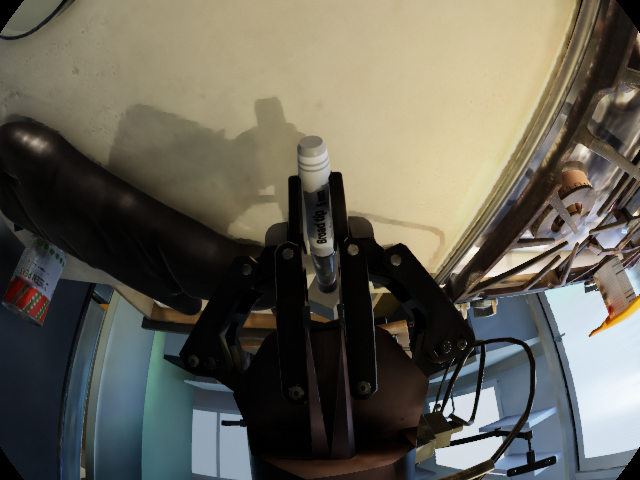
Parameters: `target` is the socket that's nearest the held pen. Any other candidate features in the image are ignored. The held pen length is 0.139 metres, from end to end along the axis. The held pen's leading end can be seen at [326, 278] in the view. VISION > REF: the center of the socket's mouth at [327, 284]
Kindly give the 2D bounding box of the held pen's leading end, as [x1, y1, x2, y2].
[317, 270, 335, 286]
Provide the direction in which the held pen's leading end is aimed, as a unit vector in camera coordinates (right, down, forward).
[0.07, 0.57, 0.82]
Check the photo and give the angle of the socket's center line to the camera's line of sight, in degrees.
28 deg
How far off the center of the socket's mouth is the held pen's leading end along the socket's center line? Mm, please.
25.6 mm
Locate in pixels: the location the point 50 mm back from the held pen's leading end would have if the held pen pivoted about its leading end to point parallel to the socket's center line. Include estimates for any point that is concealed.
[322, 244]
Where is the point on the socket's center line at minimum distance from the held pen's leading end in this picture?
[325, 270]
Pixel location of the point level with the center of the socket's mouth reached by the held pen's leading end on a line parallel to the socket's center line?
[328, 291]
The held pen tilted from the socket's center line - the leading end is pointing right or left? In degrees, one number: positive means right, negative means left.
0
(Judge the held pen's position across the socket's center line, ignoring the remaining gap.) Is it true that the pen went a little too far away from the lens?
No
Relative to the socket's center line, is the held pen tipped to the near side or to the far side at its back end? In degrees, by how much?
Near side, 3 deg
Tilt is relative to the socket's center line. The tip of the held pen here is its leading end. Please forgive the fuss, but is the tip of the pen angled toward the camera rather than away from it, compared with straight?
No
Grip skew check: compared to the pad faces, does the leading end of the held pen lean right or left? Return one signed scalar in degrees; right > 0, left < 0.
+1
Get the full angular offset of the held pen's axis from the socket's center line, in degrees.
3 deg
